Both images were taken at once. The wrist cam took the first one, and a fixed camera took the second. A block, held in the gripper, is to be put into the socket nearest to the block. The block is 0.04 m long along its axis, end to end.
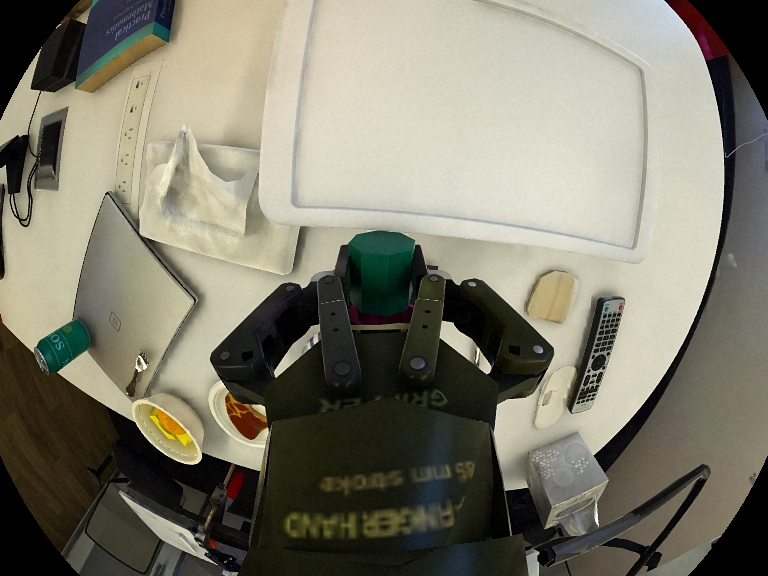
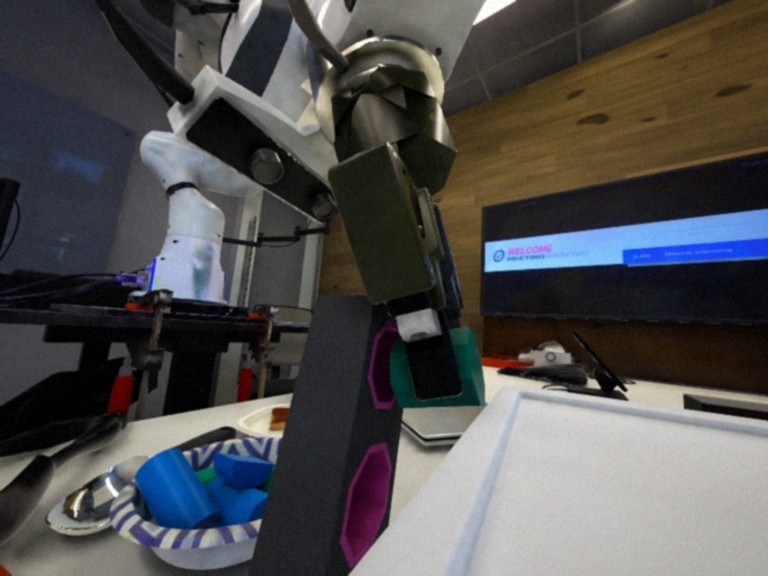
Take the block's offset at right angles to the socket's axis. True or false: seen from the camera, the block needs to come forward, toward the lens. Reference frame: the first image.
True

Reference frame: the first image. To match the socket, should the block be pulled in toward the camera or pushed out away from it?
Pulled in

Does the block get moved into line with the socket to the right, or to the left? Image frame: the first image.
right

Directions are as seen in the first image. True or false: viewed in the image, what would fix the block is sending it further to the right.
True

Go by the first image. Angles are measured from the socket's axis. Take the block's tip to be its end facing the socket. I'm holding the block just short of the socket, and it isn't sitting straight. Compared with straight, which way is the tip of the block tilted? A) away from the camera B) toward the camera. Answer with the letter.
A

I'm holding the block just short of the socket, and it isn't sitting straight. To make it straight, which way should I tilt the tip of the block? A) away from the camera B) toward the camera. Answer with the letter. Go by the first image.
B

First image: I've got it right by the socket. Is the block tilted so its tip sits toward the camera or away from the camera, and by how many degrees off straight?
Tip away from the camera, 12°
